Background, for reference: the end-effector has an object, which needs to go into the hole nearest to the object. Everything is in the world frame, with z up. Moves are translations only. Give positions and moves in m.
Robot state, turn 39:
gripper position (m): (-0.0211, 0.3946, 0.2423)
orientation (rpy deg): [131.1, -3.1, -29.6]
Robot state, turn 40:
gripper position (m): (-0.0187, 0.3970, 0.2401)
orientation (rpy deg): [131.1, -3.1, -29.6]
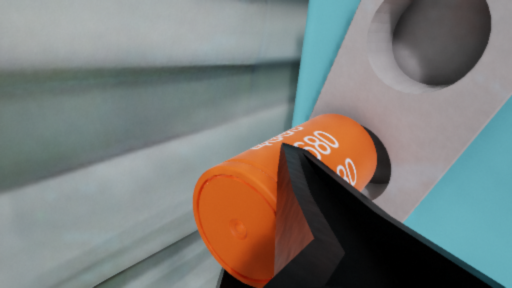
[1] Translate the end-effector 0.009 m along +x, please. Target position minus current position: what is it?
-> (0.0090, 0.0000, 0.0000)
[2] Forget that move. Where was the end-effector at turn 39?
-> (-0.0211, 0.3946, 0.2423)
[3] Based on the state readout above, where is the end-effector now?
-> (-0.0187, 0.3970, 0.2401)
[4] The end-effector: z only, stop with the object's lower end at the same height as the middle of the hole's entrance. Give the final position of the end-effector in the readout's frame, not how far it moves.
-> (-0.0187, 0.3970, 0.2366)
